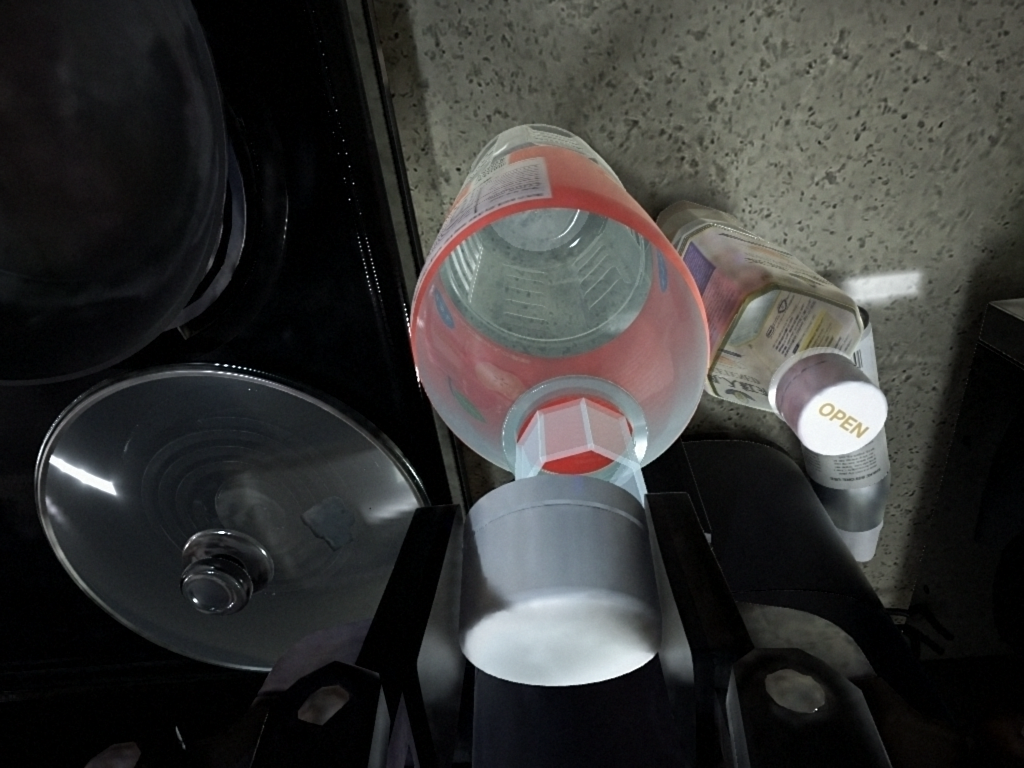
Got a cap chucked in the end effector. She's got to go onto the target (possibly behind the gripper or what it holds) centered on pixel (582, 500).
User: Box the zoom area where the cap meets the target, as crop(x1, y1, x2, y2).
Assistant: crop(380, 340, 780, 740)
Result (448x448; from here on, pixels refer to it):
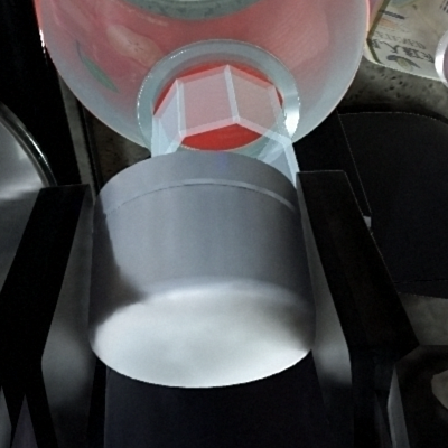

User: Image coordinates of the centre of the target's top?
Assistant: [227, 179]

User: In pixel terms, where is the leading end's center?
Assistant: [196, 212]

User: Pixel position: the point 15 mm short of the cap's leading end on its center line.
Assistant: [203, 306]

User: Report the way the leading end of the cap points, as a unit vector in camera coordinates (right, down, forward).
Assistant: [-0.01, -0.68, 0.74]

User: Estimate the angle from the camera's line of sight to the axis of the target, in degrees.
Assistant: 39 deg

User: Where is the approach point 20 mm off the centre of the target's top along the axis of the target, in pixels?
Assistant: [239, 268]

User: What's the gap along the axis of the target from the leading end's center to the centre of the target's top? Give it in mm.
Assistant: 12.1 mm

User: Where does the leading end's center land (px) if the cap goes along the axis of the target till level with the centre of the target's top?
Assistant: [192, 163]

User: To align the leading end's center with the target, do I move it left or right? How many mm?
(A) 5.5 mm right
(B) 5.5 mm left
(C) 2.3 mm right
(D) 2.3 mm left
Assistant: A

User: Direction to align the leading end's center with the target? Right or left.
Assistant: right

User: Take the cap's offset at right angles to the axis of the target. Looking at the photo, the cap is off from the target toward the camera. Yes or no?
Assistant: Yes

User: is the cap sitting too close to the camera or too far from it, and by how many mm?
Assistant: too close to the camera, 4.1 mm

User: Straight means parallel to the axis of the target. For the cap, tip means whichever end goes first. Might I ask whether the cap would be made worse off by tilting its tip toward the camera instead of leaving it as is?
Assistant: Yes
